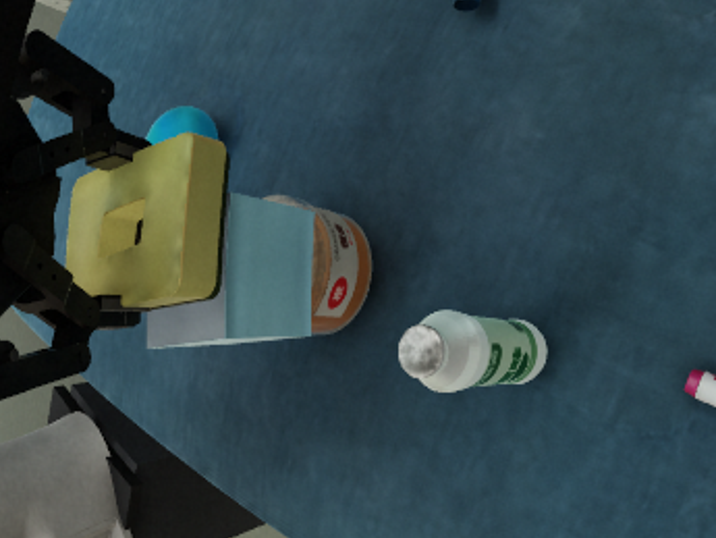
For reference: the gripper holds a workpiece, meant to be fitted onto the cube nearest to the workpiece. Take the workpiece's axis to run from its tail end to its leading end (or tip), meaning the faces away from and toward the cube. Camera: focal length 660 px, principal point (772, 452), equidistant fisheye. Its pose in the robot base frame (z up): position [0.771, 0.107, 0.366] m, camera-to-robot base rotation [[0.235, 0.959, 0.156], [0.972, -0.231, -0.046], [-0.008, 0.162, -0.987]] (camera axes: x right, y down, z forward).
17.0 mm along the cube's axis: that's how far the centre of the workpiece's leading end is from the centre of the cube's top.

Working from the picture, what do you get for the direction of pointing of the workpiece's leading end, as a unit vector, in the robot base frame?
[0.00, 0.00, -1.00]
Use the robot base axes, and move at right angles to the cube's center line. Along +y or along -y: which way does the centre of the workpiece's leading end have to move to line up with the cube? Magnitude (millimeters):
-y, 2.1 mm
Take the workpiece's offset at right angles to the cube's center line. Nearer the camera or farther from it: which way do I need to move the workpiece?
Nearer the camera.
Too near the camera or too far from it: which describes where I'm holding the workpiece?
Too far from it.
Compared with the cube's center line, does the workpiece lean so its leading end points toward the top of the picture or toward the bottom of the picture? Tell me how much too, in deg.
0°
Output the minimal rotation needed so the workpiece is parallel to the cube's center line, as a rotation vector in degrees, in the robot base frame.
[0, 0, 0]
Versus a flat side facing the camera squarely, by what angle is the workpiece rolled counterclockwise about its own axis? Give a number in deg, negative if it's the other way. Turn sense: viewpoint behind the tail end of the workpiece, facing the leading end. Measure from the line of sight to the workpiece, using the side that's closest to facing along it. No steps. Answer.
+12
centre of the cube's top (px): (183, 273)
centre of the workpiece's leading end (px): (158, 238)
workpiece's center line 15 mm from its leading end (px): (135, 236)
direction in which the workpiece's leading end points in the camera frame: [0.01, -0.16, 0.99]
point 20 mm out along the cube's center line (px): (154, 271)
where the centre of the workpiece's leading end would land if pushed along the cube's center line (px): (182, 241)
